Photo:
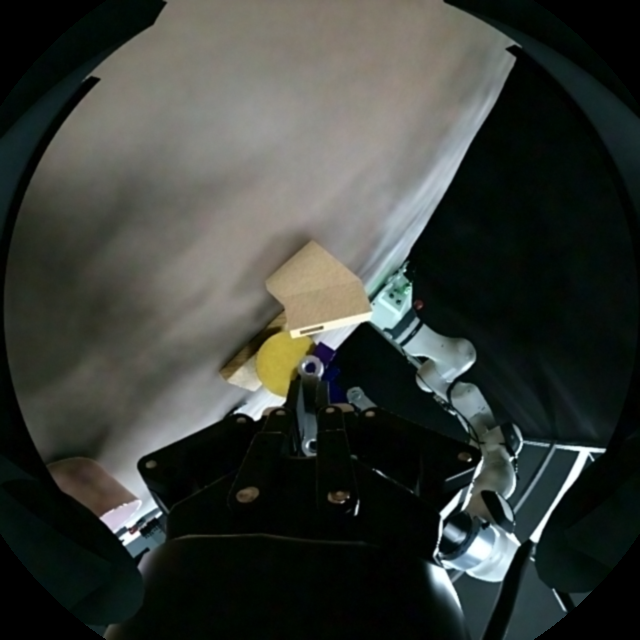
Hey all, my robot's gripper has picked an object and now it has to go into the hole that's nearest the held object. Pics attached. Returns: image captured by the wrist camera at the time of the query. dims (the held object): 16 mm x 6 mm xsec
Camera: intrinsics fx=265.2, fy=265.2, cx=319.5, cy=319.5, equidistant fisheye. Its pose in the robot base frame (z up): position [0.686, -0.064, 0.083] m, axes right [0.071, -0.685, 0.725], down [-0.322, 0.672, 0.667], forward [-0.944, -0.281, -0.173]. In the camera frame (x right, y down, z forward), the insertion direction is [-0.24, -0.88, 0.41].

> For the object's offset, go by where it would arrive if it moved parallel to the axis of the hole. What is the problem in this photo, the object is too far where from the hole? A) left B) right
A
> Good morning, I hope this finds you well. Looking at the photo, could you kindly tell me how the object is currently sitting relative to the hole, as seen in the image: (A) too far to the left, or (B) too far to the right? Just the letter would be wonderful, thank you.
A
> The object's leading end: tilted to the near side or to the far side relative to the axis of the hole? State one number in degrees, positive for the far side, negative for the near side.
-9
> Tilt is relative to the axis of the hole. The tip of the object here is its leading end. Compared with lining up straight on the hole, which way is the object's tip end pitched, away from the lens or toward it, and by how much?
Toward the lens, 9°
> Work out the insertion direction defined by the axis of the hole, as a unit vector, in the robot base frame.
[-0.12, -0.54, -0.83]
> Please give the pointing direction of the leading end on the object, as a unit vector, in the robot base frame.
[0.06, -0.69, -0.72]
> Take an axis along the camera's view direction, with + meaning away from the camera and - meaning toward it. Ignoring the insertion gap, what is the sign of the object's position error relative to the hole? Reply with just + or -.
-
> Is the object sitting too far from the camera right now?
No
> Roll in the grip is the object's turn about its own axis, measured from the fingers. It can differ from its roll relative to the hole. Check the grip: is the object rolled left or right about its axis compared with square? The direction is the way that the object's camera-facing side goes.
Left
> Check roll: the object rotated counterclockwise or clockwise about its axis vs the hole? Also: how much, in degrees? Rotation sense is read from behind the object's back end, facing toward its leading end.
12 degrees counterclockwise
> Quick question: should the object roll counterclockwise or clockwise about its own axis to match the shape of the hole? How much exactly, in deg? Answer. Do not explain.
12 degrees clockwise
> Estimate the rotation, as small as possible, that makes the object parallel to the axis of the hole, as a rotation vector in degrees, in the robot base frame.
[10, 8, -7]
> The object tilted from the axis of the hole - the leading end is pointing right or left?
Right
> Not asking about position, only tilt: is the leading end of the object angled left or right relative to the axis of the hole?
Right
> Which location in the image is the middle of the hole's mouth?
x=311, y=330
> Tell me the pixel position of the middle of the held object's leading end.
x=310, y=355
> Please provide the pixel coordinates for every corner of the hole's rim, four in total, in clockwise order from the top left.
x=299, y=330, x=323, y=325, x=323, y=329, x=300, y=334
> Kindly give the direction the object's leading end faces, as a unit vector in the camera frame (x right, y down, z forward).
[-0.05, -0.96, 0.26]
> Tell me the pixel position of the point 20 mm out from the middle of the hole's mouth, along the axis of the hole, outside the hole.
x=318, y=356
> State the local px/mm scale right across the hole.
1.4
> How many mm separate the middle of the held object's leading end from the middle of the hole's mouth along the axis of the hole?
20.3 mm
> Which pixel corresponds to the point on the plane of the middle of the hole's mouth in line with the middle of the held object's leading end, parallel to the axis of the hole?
x=303, y=328
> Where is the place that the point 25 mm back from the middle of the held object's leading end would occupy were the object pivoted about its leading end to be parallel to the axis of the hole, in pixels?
x=319, y=392
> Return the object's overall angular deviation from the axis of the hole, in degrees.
15
